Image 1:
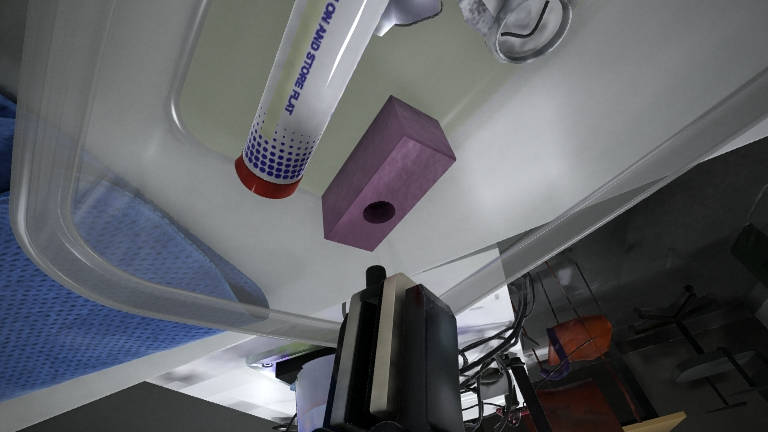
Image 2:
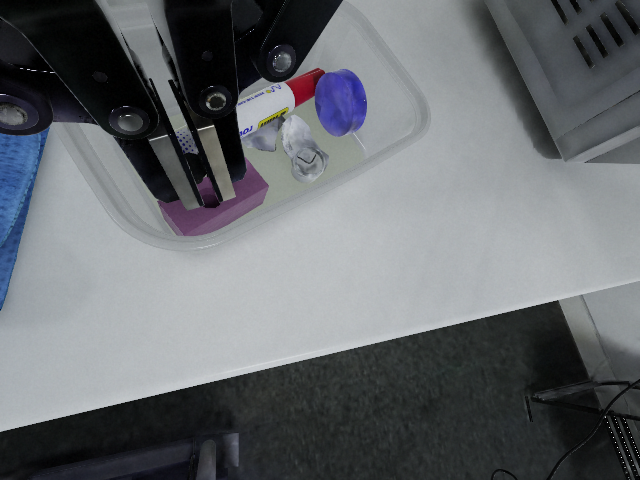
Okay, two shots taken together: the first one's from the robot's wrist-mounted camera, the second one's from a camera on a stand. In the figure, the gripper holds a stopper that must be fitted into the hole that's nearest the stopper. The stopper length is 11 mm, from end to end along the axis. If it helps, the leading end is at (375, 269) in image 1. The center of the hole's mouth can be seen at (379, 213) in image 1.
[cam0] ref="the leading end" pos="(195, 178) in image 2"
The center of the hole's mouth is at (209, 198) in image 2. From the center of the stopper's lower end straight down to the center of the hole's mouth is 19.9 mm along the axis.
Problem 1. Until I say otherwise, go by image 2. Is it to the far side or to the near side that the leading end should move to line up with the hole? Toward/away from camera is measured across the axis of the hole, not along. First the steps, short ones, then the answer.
Image 2: leading end at (195, 178), hole at (209, 198)
Image 1: leading end at (375, 269), hole at (379, 213)
Let g be the gap along the axis, d the offset away from image 2's camera, and s the offset to the right in image 2
s ≈ -5.2 mm
In image 2 it looks 7.6 mm out along the axis: 0.45 g + 0.89 d + 0.04 s = 7.6
In image 1 it looks 16.4 mm out along the axis: 0.73 g - 0.65 d - 0.2 s = 16.4
Solving: g = 19.9 mm, d = -1.3 mm
So: far side

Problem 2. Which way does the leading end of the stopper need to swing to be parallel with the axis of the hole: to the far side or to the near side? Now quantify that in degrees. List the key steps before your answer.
If it were straight, the stopper would be seen about 30° from end-on
It's seen about 28° from end-on
Its rear end leans 30 - 28 = 2° to the near side, so its leading end points to the far side
So: near side, 2°

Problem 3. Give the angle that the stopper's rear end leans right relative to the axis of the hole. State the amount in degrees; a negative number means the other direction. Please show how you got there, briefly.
Leading end at (195, 178)
10 mm back along its center line: (191, 166)
If it were straight, that would be at (194, 165)
The difference has a component of 2.6 px left
At about 2.91 px/mm, that's 2.6 / 2.91 = 0.9 mm
Its rear end leans asin(0.9 / 10) = 5° that way, so its leading end points right
So: -5

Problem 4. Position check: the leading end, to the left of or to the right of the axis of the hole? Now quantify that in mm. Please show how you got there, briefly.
Leading end at (195, 178), hole at (209, 198)
Gap along the axis ≈ 19.9 mm
Pushed straight in, it lands at (197, 200)
Its miss has a component of 11.8 px left
Scale that way ≈ 2.27 px/mm
Offset = 11.8 / 2.27 = 5.2 mm
So: left, 5.2 mm
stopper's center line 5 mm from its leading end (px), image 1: (376, 283)
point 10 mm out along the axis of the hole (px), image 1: (383, 235)
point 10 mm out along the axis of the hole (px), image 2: (209, 188)
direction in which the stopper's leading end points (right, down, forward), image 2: [-0.26, 0.27, 0.93]
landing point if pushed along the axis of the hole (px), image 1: (366, 220)

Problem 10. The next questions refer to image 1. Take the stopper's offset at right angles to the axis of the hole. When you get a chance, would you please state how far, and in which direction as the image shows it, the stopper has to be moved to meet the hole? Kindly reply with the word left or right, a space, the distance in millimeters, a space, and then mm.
right 4.6 mm
